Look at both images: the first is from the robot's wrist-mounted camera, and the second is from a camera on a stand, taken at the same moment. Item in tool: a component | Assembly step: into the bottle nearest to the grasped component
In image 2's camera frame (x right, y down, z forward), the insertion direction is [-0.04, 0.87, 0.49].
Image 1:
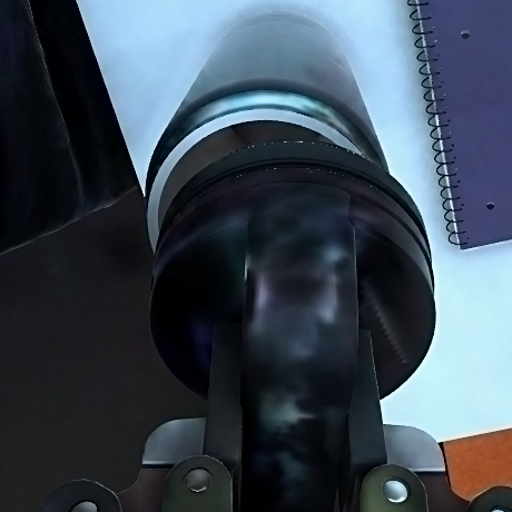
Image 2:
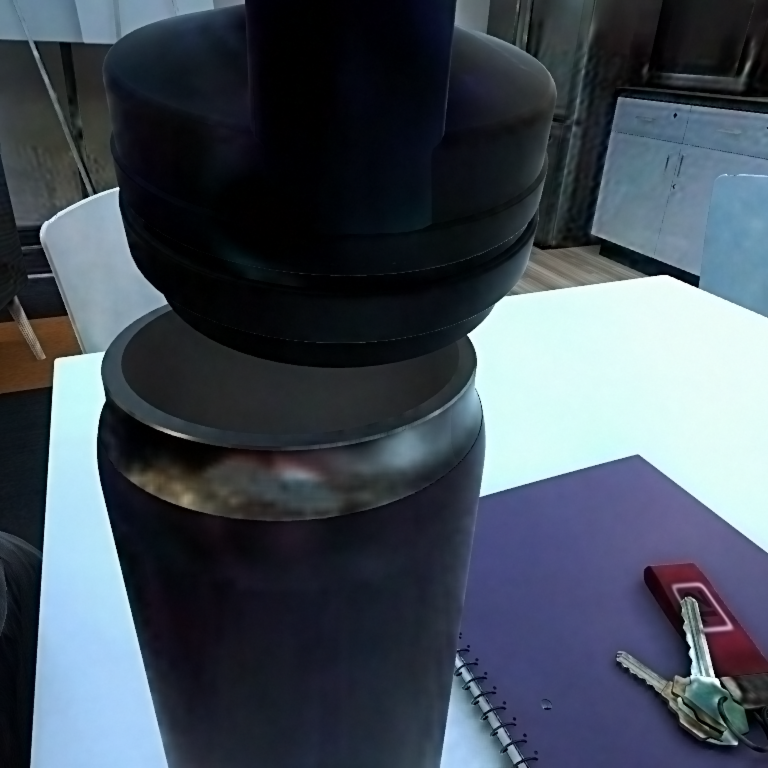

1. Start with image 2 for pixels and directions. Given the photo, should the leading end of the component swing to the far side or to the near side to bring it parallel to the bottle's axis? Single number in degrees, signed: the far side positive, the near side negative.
-13
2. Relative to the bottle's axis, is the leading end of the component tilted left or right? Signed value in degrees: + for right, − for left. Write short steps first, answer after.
Leading end at x=334, y=258
30 mm back along its center line: x=336, y=107
If it were straight, that would be at x=333, y=99
The difference has a component of 1.3 px right
At about 5.61 px/mm, that's 1.3 / 5.61 = 0.2 mm
Its tail end leans asin(0.2 / 30) = 0° that way
Answer: 0
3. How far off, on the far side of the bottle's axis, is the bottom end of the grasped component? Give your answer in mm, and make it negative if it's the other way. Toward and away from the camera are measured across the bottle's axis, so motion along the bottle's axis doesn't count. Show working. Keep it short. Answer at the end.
Image 2: leading end at x=334, y=258, bottle at x=295, y=343
Image 1: leading end at x=293, y=240, bottle at x=267, y=225
Let g be the gap along the axis, d the offset away from image 2's camera, and s the offset to the right in image 2
s ≈ 8.3 mm
In image 2 it looks 17.3 mm out along the axis: 0.9 g + 0.43 d - 0.01 s = 17.3
In image 1 it looks 3.7 mm out along the axis: 0.4 g - 0.92 d - 0.02 s = 3.7
Solving: g = 17.7 mm, d = 3.5 mm
Answer: +3.5
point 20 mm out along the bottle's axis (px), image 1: x=264, y=252
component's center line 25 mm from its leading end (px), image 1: x=293, y=297
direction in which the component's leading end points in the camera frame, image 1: [-0.01, -0.59, 0.81]
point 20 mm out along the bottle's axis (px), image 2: x=292, y=252
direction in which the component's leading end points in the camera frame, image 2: [-0.07, 0.74, 0.67]
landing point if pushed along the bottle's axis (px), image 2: x=334, y=335
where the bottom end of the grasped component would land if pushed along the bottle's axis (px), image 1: x=293, y=217
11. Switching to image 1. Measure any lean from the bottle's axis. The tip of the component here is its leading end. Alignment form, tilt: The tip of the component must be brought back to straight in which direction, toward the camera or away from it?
The tip must be brought back 13° away from the camera.
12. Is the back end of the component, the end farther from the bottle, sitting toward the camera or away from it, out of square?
Away from it
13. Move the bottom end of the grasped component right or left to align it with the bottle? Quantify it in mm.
8.4 mm left
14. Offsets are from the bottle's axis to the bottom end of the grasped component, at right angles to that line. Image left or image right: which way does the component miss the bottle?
Image right
